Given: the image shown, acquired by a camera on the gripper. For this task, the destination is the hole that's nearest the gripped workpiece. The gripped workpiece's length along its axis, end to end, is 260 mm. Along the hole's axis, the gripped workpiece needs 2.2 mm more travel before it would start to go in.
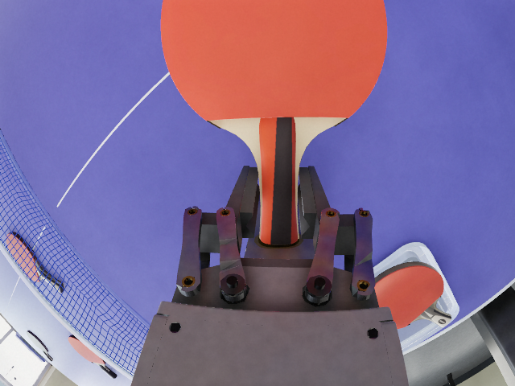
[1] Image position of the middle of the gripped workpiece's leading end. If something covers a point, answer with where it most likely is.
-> (279, 237)

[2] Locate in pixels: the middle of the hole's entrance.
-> (278, 239)

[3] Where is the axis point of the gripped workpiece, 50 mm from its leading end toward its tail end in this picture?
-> (278, 185)

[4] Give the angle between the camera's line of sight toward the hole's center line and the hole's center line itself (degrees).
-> 57.6 degrees

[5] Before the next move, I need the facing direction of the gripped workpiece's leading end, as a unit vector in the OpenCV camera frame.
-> [0.05, 0.89, 0.46]

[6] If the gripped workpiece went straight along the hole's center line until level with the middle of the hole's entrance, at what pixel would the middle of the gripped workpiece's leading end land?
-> (279, 239)

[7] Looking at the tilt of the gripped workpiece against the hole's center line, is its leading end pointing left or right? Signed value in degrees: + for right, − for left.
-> -1.0

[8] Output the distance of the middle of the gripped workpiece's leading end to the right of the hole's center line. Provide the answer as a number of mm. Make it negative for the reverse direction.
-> 0.3

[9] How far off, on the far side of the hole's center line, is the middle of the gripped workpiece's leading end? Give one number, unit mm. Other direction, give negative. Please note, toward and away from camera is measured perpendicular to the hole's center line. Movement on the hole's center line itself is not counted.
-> 0.1

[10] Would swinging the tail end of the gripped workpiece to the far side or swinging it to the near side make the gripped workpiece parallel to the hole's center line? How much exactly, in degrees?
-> far side, 5.8 degrees
